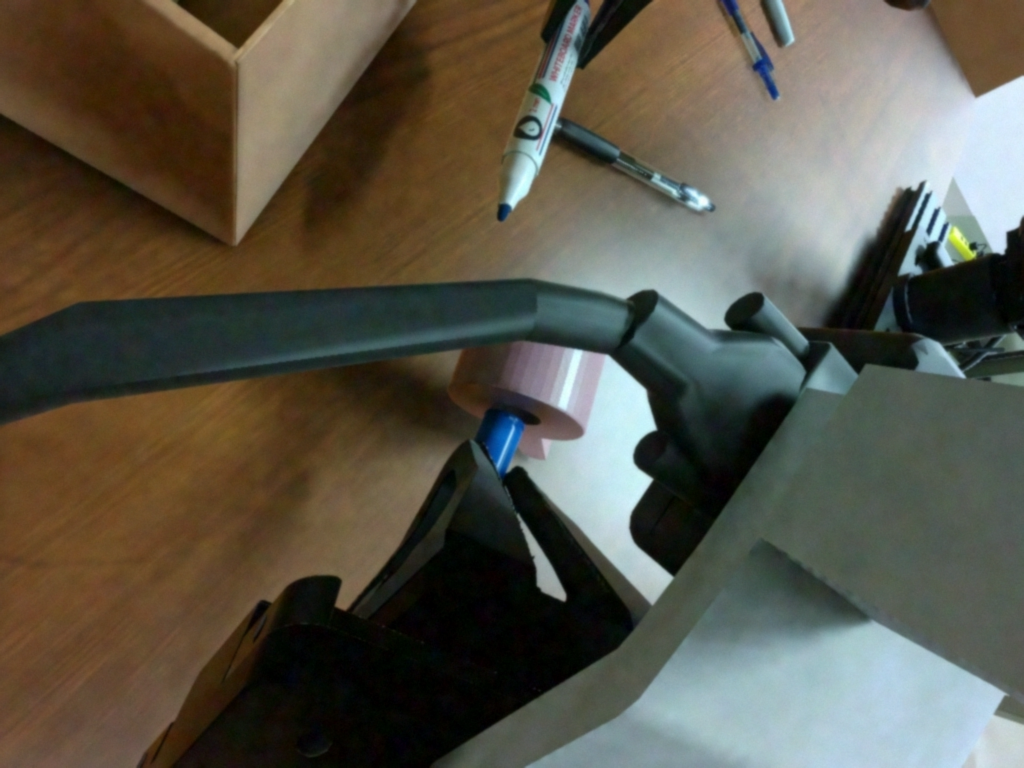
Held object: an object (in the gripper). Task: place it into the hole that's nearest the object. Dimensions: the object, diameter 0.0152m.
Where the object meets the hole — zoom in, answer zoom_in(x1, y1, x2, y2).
zoom_in(440, 370, 560, 490)
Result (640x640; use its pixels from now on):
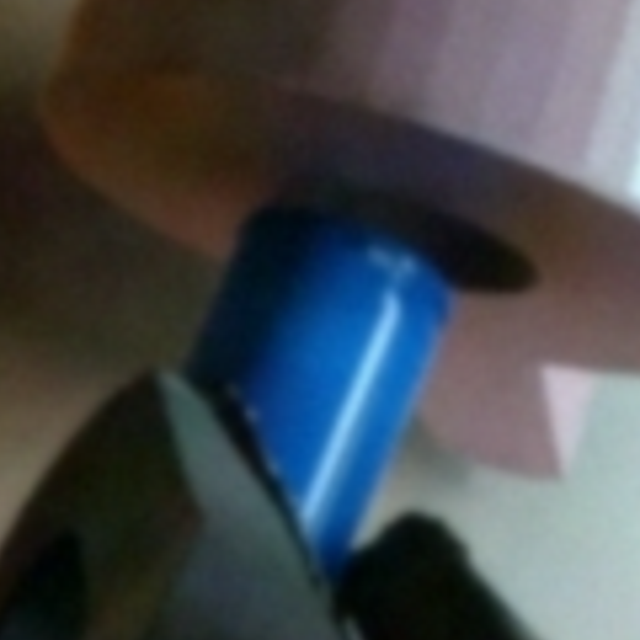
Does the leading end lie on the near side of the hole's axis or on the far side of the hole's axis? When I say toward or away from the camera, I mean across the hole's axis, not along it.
near side
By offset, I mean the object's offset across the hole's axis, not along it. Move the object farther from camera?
Yes
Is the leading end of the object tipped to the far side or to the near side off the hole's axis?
far side
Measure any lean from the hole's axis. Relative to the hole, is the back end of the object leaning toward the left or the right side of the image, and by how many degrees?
Toward the left side, 4.4 degrees
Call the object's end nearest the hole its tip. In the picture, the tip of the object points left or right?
right
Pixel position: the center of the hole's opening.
(398, 238)
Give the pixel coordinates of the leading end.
(346, 265)
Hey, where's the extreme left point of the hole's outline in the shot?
(259, 192)
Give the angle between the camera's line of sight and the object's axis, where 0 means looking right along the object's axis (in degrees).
68.6 degrees
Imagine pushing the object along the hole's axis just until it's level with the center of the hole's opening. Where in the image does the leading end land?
(364, 209)
